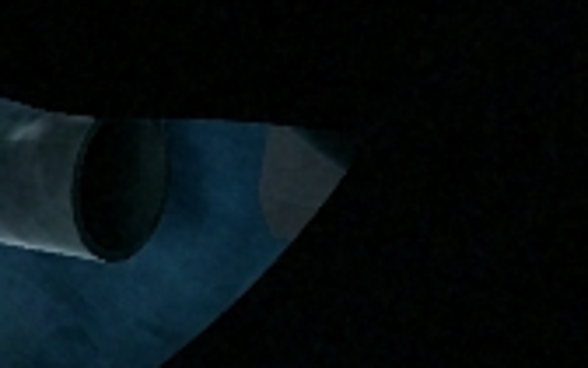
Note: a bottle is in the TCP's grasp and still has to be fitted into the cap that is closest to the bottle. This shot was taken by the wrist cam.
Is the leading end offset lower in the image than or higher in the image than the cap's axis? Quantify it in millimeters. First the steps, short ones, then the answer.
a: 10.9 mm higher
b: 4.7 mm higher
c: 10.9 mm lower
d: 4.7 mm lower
Leading end at x=293, y=163, cap at x=126, y=178
Gap along the axis ≈ 32.0 mm
Pushed straight in, it lands at x=130, y=150
Its miss has a component of 28.0 px toward the top of the picture
Scale that way ≈ 5.91 px/mm
Offset = 28.0 / 5.91 = 4.7 mm
Final answer: b
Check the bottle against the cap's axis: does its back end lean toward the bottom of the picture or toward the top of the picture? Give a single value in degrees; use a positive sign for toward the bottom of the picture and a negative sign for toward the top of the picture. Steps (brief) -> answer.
Leading end at x=293, y=163
10 mm back along its center line: x=354, y=177
If it were straight, that would be at x=355, y=168
The difference has a component of 9.0 px toward the bottom of the picture
At about 7.06 px/mm, that's 9.0 / 7.06 = 1.3 mm
Its back end leans asin(1.3 / 10) = 7° that way, so its leading end points toward the top of the picture
Final answer: 7
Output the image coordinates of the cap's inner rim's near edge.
x=80, y=175
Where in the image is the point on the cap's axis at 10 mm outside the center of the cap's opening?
x=172, y=183
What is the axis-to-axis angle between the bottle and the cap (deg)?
7°
